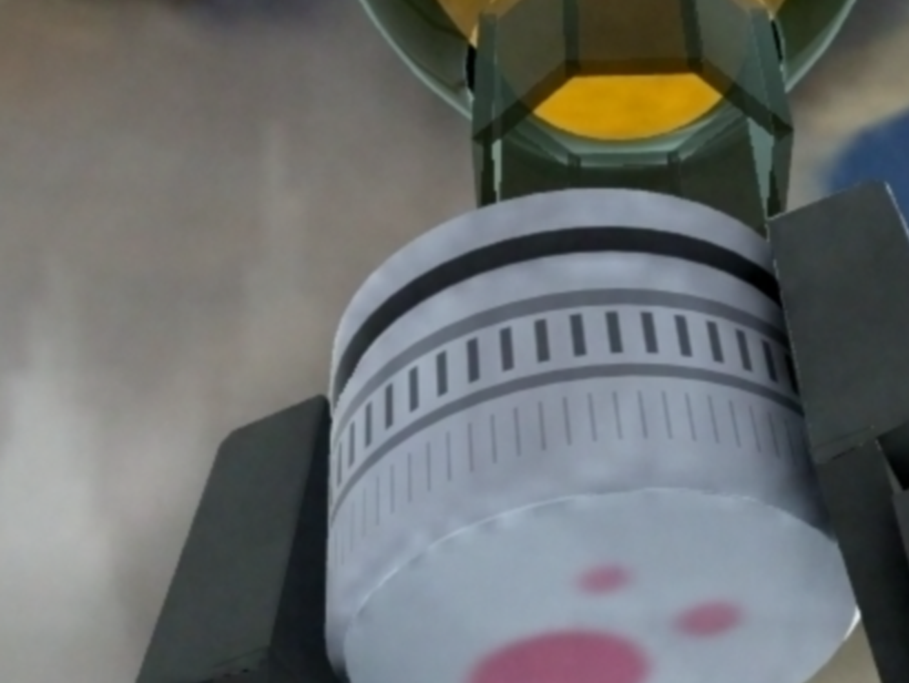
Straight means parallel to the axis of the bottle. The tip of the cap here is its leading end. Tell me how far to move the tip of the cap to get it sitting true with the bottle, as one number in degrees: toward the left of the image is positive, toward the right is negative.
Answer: -4°
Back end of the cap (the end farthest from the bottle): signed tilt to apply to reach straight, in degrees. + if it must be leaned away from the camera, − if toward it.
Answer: -3°
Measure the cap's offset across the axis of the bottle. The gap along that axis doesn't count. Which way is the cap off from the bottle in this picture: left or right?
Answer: left
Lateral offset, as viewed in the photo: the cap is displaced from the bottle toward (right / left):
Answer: Left
